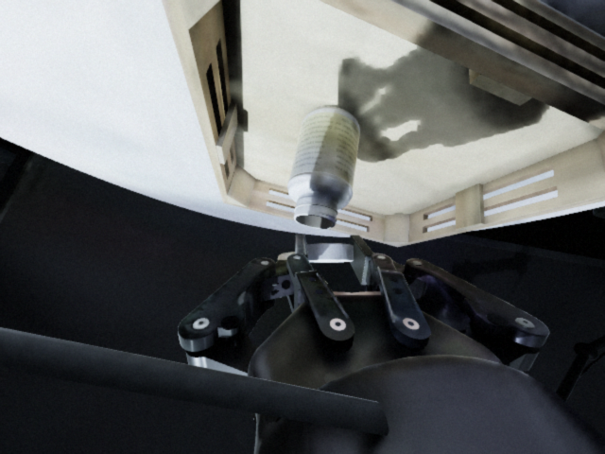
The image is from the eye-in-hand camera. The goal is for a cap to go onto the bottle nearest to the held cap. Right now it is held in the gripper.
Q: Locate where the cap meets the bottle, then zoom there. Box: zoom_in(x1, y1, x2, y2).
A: zoom_in(270, 170, 430, 330)
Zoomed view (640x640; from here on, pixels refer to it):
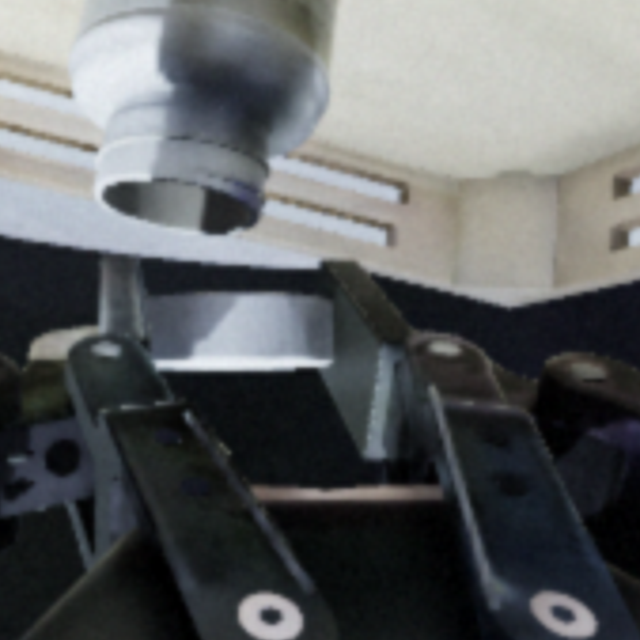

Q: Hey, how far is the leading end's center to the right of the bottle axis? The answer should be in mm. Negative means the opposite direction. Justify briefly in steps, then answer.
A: Leading end at x=228, y=305, bottle at x=175, y=207
Gap along the axis ≈ 19.5 mm
Pushed straight on, it lands at x=242, y=211
Its miss has a component of 66.7 px to the right
Scale that way ≈ 4.93 px/mm
Offset = 66.7 / 4.93 = 13.5 mm
Answer: +13.5

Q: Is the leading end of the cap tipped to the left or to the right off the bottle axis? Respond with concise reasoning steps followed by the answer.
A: Leading end at x=228, y=305
10 mm back along its center line: x=229, y=357
If it were straight, that would be at x=220, y=356
The difference has a component of 9.1 px to the right
At about 5.27 px/mm, that's 9.1 / 5.27 = 1.7 mm
Its rear end leans asin(1.7 / 10) = 10° that way, so its leading end points to the left
Answer: left
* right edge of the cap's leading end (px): x=332, y=304
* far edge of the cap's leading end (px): x=221, y=316
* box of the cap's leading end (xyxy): [125, 292, 334, 316]
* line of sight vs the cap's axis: 83 degrees
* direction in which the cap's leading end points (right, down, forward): [0.00, -0.98, 0.20]
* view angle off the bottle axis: 72 degrees
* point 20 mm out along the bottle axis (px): x=159, y=301
